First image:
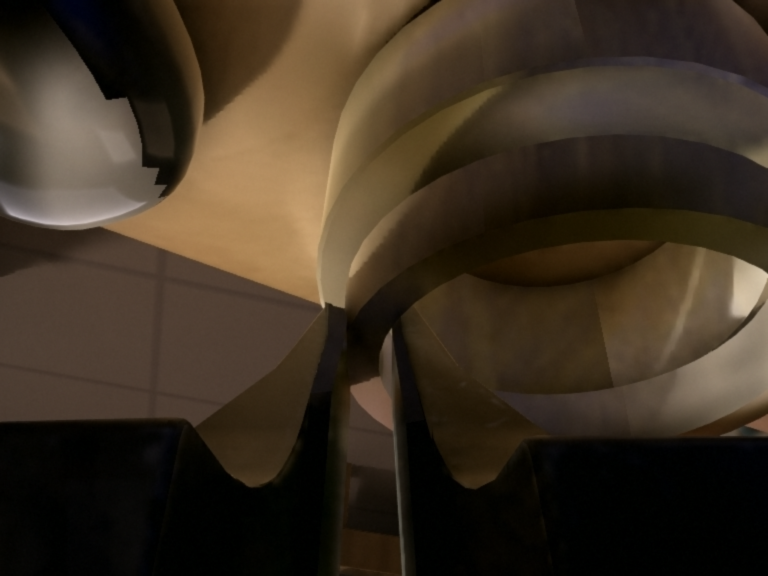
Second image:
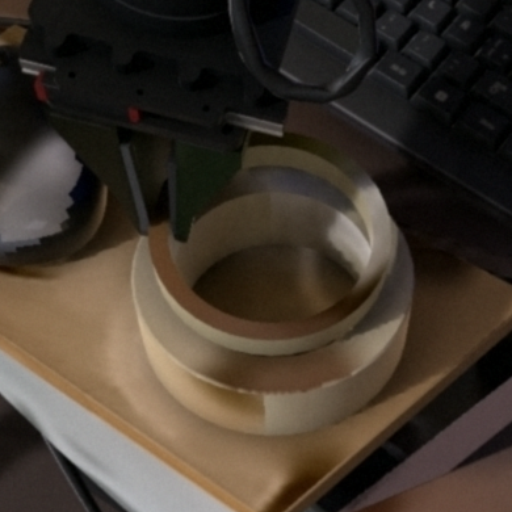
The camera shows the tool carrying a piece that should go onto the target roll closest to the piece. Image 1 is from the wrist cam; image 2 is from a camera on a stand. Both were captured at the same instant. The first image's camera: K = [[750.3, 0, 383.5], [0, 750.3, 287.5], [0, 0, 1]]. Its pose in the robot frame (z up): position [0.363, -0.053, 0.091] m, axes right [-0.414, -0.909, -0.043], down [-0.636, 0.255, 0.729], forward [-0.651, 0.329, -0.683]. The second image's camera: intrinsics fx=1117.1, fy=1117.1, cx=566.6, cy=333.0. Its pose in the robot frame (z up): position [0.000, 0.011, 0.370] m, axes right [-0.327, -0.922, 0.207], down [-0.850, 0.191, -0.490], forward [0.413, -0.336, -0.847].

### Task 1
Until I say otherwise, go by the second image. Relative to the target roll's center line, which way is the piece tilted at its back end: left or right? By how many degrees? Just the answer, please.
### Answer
1° left

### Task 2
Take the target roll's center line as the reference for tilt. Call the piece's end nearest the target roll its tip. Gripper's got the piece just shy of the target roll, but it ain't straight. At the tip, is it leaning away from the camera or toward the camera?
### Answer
Away

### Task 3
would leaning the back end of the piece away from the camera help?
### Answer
yes

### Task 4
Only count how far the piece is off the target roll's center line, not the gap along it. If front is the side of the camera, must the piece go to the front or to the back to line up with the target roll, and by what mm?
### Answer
To the front, 5 mm.

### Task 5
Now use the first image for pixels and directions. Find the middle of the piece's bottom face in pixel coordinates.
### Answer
(570, 304)

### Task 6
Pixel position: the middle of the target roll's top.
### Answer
(572, 292)

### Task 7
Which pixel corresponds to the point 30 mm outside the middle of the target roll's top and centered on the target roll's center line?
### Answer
(593, 411)

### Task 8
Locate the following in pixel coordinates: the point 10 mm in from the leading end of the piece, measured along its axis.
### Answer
(577, 346)

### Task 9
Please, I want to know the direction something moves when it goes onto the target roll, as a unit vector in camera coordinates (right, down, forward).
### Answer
[0.04, -0.73, 0.68]

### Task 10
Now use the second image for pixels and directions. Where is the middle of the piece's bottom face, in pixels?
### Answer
(273, 249)

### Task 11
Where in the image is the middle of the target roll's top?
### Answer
(276, 271)

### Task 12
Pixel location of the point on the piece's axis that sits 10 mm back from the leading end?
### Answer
(272, 237)

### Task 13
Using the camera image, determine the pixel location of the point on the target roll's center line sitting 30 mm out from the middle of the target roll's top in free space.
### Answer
(275, 228)

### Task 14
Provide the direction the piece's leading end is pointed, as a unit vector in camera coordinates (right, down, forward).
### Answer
[-0.21, 0.38, 0.90]

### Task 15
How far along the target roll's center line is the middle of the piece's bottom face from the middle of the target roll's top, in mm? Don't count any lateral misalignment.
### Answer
8 mm

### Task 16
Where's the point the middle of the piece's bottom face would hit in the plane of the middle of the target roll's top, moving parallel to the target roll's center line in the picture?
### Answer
(273, 260)

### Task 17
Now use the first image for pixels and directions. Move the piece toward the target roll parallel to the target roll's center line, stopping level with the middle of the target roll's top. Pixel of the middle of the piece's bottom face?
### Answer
(565, 275)

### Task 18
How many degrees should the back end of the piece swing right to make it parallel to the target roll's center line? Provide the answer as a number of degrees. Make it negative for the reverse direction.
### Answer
1
